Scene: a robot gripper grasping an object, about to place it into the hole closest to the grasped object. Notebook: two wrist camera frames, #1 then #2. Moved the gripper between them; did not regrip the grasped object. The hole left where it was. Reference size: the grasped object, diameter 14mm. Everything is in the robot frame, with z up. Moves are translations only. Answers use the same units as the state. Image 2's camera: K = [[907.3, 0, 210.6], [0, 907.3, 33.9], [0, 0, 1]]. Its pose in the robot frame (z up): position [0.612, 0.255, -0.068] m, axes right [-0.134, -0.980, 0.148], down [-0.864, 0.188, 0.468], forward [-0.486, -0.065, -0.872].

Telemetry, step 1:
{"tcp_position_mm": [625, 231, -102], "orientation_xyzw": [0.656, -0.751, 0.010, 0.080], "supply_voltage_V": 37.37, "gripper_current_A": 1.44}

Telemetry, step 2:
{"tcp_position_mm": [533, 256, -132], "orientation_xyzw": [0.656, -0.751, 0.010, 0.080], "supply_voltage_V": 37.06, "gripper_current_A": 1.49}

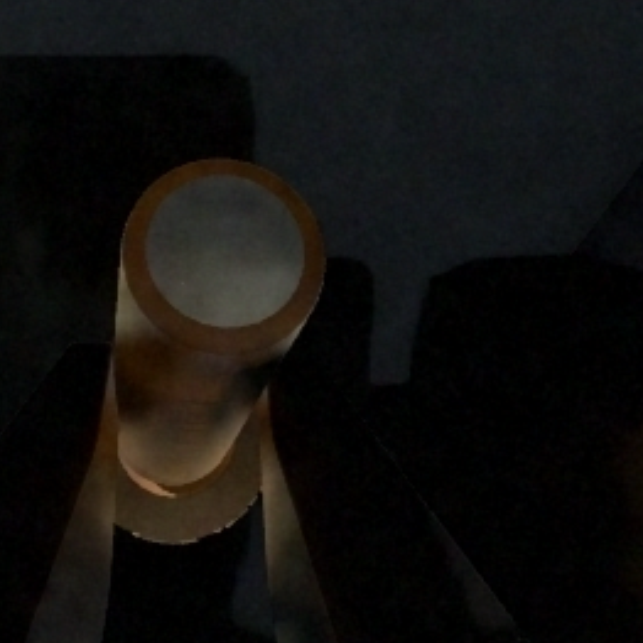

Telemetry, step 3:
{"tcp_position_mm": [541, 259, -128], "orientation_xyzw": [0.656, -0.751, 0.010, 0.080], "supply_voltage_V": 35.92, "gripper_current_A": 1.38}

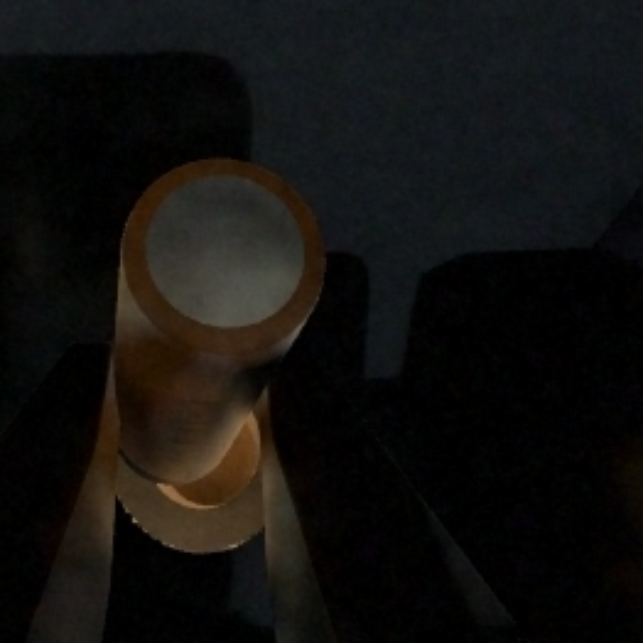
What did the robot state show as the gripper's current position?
[541, 259, -128]
